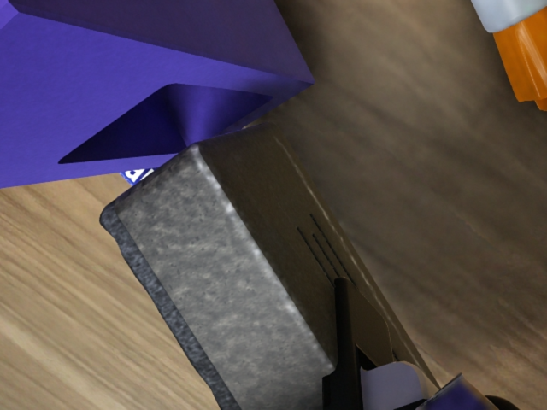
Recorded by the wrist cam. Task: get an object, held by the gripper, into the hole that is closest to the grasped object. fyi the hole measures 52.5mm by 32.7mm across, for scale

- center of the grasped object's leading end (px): (195, 158)
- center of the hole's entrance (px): (181, 125)
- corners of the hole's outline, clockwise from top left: (51, 165), (170, 80), (277, 95), (187, 152)
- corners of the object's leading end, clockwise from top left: (92, 211), (193, 138), (274, 117), (196, 171)
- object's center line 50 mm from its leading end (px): (302, 329)
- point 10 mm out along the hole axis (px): (199, 163)
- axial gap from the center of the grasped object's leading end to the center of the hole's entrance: 7.6 mm
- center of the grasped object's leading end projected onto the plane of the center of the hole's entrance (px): (181, 131)
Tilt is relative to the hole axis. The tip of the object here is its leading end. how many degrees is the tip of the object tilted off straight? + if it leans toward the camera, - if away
+4°
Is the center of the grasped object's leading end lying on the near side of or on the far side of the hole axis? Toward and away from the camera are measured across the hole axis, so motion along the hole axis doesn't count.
far side
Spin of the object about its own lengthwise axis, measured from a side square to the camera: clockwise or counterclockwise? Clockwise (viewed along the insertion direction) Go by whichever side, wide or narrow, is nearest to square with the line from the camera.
counterclockwise
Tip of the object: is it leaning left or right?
Left.
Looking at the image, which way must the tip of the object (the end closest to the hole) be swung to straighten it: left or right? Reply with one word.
right
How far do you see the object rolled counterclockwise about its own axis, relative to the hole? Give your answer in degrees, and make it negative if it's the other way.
0
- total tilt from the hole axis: 7 deg
